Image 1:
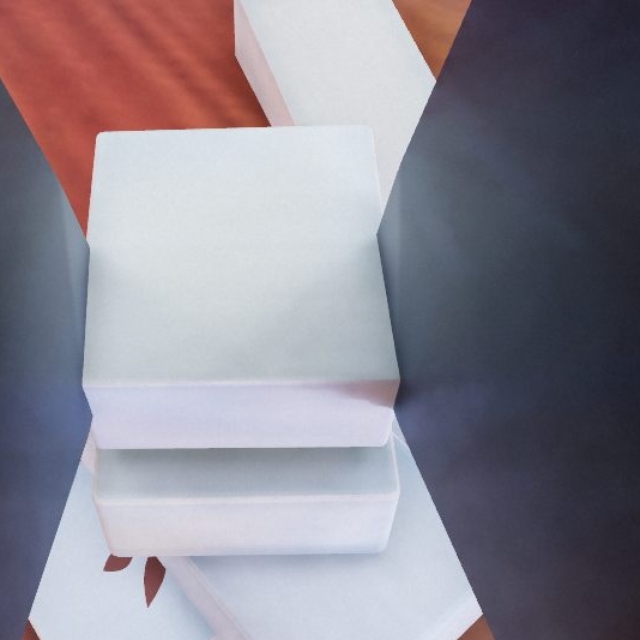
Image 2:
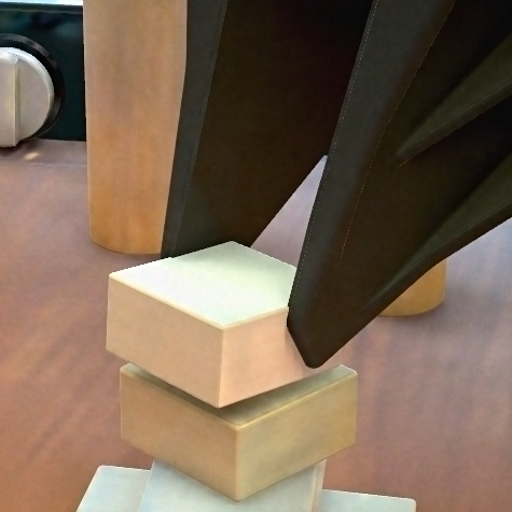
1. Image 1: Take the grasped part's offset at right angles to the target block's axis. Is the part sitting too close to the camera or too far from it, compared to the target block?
Too far
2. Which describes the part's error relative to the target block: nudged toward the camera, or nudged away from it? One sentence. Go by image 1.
It's nudged away from the camera.
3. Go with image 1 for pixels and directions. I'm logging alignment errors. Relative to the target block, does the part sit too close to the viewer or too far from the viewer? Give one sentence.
It sits too far from the viewer.
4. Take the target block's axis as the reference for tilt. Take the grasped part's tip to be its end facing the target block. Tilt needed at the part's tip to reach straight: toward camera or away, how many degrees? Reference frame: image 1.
Toward, 4°
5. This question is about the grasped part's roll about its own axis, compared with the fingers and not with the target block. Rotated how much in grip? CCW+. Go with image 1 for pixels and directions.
-2°
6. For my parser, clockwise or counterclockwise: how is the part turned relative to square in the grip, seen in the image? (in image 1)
clockwise
